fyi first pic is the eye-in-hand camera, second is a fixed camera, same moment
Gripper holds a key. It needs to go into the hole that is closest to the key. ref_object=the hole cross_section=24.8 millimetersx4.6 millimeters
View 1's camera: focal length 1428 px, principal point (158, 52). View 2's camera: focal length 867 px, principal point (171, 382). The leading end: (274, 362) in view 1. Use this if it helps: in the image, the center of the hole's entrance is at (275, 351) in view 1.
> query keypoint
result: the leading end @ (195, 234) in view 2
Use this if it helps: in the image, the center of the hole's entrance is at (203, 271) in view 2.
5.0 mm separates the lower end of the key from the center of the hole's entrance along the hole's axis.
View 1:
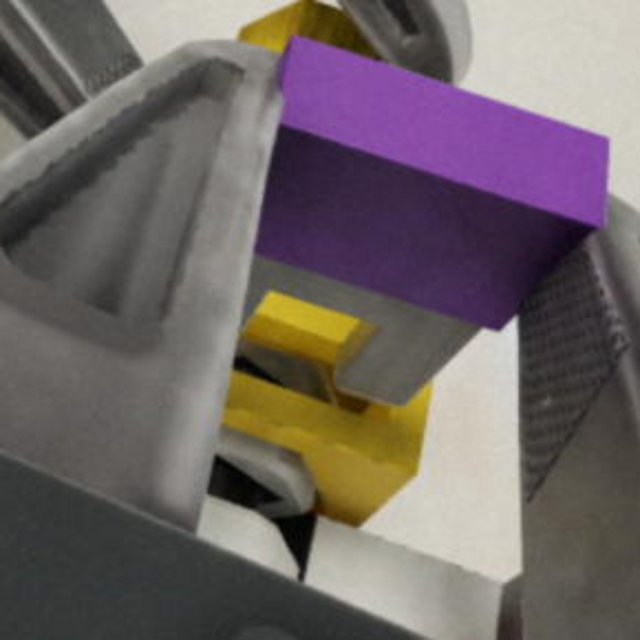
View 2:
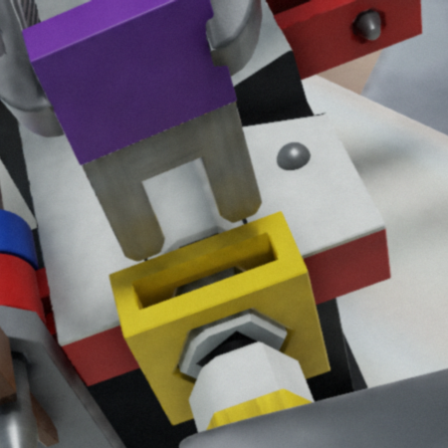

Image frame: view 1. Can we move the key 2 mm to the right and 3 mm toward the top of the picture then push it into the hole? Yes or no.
No. Twist the key 2° clockwise, as seen from its top. Then make that move, and slide it straight in.
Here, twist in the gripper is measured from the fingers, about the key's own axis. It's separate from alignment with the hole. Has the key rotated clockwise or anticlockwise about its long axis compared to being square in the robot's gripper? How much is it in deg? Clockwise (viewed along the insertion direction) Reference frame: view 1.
7° anticlockwise
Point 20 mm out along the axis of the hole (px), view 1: (341, 258)
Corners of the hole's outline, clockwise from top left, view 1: (165, 281), (400, 366), (389, 424), (147, 337)
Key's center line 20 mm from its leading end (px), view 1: (343, 269)
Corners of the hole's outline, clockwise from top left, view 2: (131, 282), (267, 232), (278, 258), (138, 309)
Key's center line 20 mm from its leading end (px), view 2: (161, 143)
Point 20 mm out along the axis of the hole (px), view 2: (171, 186)
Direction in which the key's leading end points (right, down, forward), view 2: [0.28, 0.55, 0.79]
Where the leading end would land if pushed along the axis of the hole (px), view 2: (202, 254)
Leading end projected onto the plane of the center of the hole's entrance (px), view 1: (260, 382)
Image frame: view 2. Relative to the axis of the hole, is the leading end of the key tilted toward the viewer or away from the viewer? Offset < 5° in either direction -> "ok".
ok
